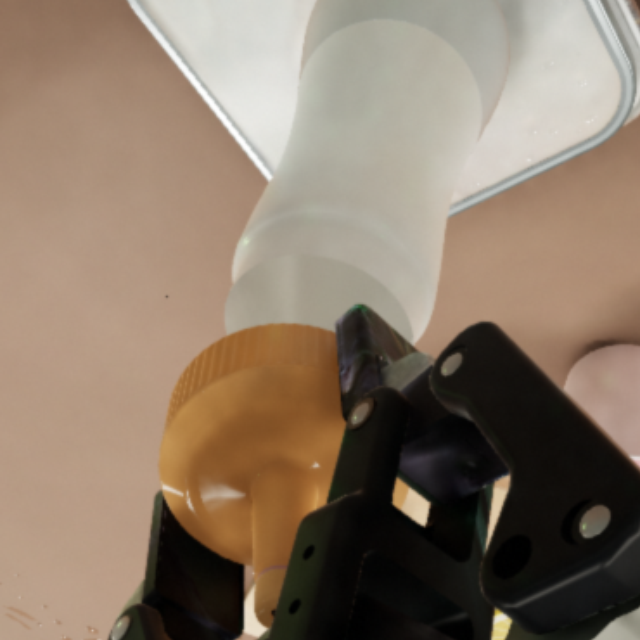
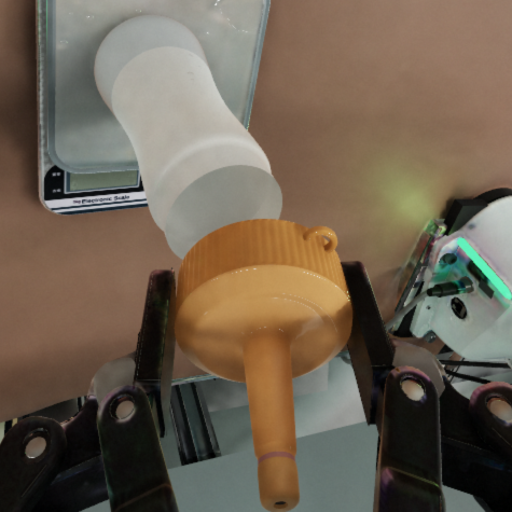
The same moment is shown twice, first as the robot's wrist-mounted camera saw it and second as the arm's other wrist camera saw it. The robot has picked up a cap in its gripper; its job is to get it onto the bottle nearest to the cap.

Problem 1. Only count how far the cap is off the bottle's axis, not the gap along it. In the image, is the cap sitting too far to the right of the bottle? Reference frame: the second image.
Yes
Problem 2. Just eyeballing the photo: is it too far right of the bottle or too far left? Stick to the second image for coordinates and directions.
It's too far right.
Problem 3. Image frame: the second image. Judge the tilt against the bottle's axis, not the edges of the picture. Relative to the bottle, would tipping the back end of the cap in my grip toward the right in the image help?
Yes
